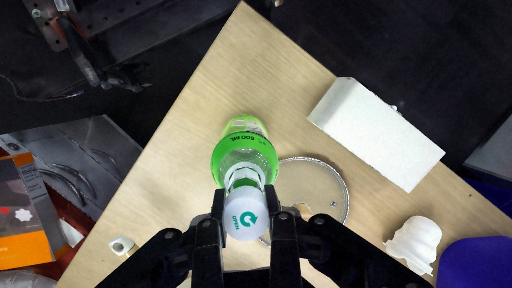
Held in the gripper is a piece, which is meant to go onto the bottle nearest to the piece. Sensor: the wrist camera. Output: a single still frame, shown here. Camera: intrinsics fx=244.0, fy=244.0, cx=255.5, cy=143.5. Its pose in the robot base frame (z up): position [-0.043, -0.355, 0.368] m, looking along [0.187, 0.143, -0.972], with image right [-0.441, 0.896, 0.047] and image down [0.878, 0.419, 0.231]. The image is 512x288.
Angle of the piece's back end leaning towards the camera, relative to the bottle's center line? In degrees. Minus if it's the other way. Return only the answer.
5
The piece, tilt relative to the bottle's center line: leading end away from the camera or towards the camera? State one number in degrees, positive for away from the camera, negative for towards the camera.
5
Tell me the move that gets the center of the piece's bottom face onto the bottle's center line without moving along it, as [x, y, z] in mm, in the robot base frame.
[-6.0, -3.4, 0.0]
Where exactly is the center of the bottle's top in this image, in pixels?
(245, 191)
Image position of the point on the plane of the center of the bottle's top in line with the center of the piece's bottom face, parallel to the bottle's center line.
(245, 200)
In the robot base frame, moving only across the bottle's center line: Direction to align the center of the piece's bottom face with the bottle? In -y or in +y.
-y
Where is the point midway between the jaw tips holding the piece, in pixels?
(245, 197)
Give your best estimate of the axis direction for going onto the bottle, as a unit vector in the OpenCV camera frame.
[-0.05, -0.23, 0.97]
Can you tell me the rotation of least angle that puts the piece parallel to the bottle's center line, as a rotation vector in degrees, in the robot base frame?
[-2, 4, 0]
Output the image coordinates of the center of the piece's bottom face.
(245, 205)
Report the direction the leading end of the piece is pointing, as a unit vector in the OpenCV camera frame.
[-0.04, -0.15, 0.99]
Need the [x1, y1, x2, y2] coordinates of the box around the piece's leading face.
[224, 185, 267, 225]
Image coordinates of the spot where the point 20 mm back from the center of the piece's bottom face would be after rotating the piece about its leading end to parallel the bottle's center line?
(246, 221)
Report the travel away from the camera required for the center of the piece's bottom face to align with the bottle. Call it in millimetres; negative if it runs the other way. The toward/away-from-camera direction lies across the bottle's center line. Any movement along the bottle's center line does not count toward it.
-7
